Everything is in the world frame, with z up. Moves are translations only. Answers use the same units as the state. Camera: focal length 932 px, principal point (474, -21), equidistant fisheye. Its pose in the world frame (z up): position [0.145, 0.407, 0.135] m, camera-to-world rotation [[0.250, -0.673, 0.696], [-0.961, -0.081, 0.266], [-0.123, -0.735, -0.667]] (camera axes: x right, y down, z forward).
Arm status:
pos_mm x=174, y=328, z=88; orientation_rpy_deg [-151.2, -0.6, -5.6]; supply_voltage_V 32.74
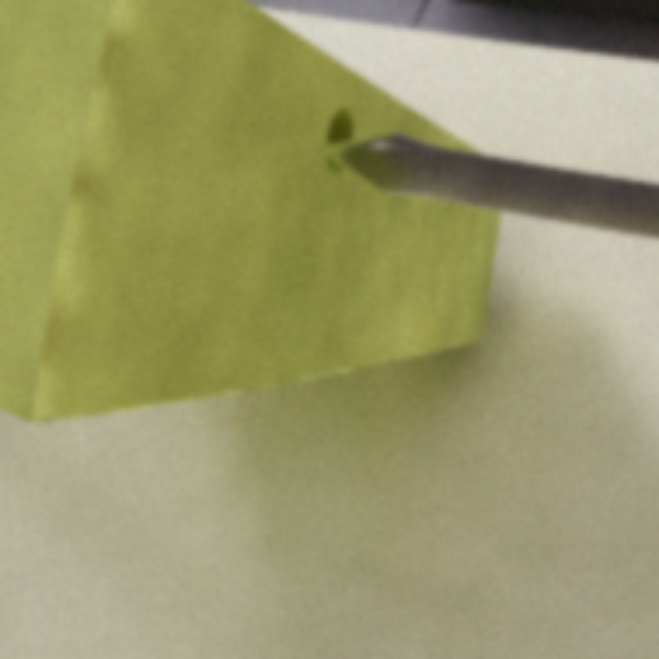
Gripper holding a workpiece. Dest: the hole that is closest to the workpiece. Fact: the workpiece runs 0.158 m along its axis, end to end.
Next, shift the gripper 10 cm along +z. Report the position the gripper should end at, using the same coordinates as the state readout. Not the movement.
x=174, y=328, z=188
